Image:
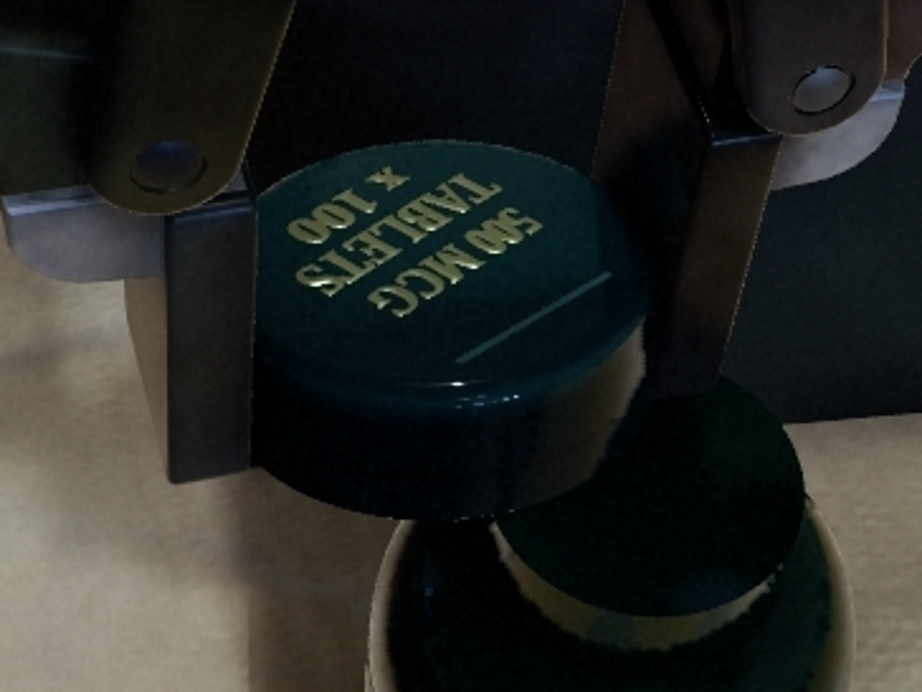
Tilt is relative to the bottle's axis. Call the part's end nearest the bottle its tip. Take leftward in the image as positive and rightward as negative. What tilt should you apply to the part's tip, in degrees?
6°
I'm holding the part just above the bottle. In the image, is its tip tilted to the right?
Yes
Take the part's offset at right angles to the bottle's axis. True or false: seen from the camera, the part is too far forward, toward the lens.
False
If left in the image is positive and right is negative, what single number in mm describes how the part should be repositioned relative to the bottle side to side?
-21 mm
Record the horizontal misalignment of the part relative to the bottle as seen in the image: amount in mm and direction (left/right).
21 mm left
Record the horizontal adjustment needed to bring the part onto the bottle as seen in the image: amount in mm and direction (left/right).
21 mm right
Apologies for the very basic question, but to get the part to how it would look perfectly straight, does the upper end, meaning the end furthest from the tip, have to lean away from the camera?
No
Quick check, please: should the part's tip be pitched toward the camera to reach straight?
No
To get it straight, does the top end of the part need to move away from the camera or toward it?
Toward
